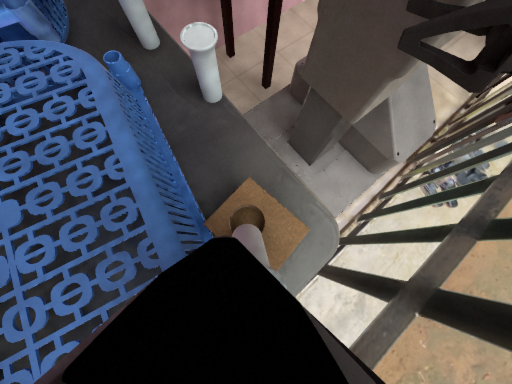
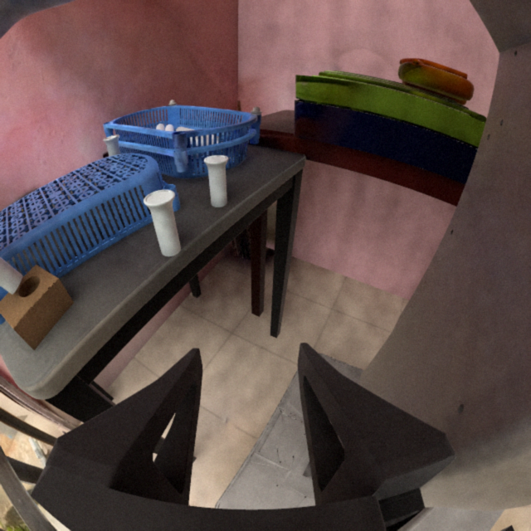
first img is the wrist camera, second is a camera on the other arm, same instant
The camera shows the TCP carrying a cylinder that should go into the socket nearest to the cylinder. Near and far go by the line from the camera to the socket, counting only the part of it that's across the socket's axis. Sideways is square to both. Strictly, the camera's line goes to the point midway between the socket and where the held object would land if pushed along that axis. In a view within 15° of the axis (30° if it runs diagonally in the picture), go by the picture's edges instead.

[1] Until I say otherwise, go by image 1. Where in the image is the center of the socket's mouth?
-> (247, 221)
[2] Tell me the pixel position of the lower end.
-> (246, 237)
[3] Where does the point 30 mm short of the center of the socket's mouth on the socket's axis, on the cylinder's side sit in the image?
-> (246, 216)
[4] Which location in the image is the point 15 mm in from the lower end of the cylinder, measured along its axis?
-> (247, 246)
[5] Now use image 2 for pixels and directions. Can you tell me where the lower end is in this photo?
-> (17, 284)
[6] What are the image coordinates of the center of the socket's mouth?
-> (29, 286)
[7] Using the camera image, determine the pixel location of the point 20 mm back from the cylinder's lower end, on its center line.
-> (2, 273)
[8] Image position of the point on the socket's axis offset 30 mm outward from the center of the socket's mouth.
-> (13, 262)
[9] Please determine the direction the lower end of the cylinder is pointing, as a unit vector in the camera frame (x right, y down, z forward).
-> [0.34, 0.56, 0.75]
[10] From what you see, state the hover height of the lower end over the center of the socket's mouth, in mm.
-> 6 mm
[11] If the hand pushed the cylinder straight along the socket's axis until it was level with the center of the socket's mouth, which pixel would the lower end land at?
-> (20, 289)
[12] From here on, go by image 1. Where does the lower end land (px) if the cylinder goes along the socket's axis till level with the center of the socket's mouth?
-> (247, 238)
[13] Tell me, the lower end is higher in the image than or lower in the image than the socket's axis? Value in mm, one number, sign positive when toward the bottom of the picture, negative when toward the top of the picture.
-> +12
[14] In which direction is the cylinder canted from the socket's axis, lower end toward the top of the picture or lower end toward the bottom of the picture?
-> up
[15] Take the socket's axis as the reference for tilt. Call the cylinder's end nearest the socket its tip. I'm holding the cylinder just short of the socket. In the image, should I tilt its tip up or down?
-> Down
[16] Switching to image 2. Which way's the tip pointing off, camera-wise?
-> Toward the camera.
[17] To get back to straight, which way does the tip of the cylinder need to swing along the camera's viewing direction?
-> Away from the camera
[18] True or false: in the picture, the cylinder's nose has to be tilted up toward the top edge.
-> False
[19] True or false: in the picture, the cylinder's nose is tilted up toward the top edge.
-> True
